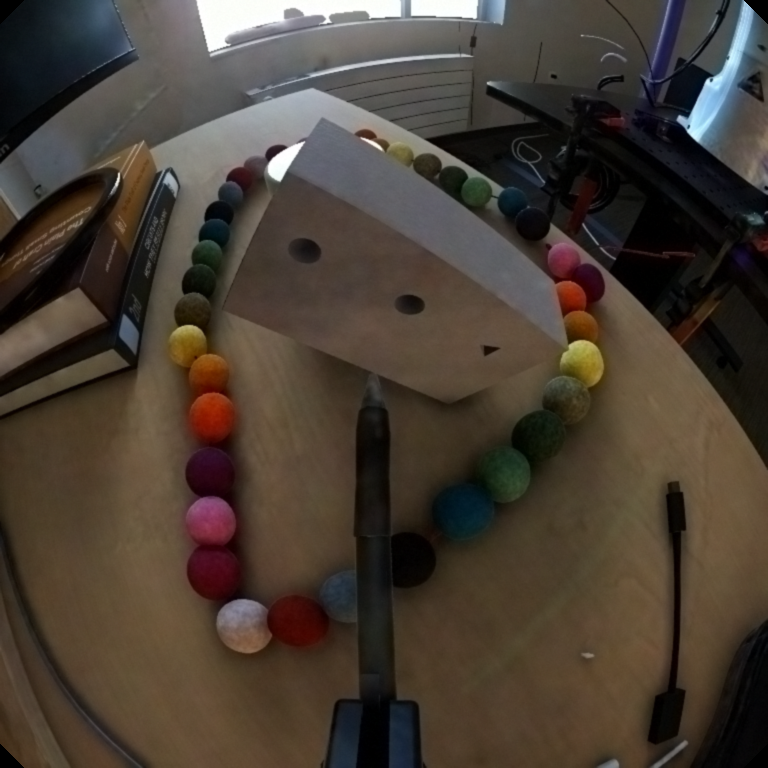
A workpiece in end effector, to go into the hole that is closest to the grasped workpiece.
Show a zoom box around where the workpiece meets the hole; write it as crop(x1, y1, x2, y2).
crop(220, 220, 510, 510)
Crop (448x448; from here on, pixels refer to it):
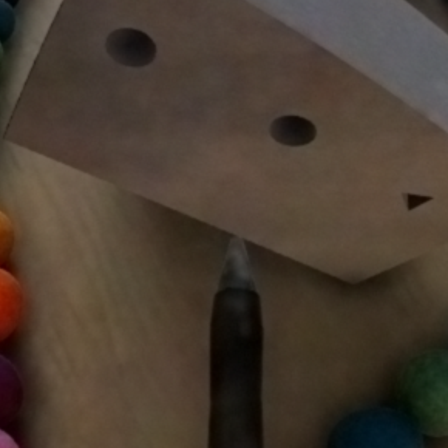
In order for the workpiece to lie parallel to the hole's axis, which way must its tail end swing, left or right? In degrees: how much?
Left, 7 deg
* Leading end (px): (236, 239)
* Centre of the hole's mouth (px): (292, 131)
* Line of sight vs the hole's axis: 50 deg
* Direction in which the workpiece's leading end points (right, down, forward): [-0.02, -0.88, 0.47]
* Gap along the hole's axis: 30.0 mm
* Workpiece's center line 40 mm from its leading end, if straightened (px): (211, 433)
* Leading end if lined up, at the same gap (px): (283, 243)
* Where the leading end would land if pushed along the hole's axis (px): (251, 127)
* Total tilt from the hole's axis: 7 deg
